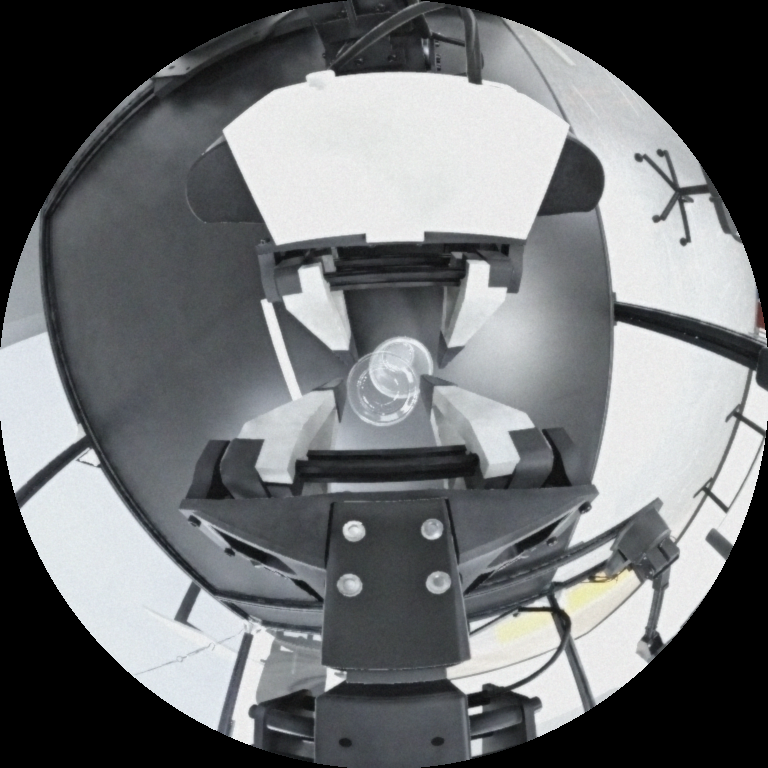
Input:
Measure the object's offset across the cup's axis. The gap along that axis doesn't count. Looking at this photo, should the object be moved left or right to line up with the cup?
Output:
It should be moved right.
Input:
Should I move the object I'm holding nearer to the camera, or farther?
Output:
I should move it nearer.
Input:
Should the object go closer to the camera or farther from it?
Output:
Closer
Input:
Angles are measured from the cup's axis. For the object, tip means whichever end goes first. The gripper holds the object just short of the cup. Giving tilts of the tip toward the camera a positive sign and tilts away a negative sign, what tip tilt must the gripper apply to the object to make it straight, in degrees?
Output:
+18°
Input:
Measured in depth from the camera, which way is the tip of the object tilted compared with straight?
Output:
Away from the camera
